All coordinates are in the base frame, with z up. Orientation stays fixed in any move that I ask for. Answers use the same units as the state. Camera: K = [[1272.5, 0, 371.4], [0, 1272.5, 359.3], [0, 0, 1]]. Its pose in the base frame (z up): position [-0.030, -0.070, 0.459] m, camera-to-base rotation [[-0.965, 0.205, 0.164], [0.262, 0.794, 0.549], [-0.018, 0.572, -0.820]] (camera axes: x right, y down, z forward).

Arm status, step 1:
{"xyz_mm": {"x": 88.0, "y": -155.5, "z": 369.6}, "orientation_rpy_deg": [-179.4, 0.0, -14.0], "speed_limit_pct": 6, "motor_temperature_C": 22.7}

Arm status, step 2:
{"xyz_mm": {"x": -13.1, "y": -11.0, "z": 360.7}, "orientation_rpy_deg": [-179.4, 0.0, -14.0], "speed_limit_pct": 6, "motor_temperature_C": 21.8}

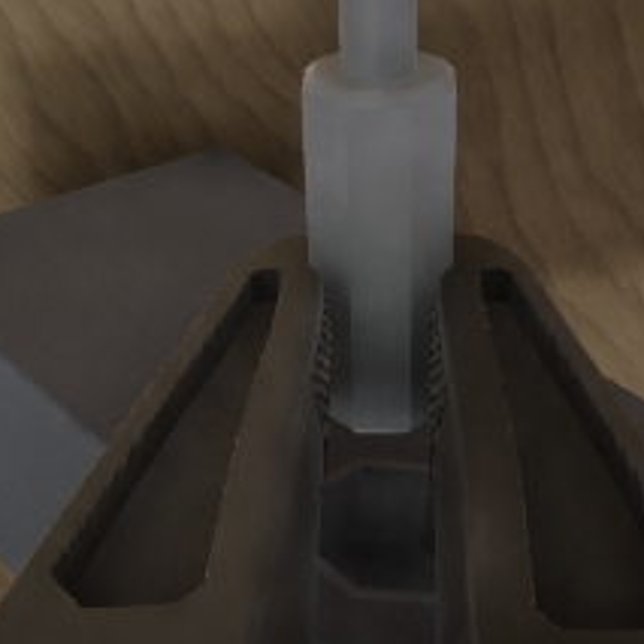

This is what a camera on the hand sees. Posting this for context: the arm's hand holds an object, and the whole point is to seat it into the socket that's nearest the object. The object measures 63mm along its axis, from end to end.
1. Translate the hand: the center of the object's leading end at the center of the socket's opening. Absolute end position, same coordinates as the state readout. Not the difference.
{"x": -11.6, "y": -0.2, "z": 365.8}
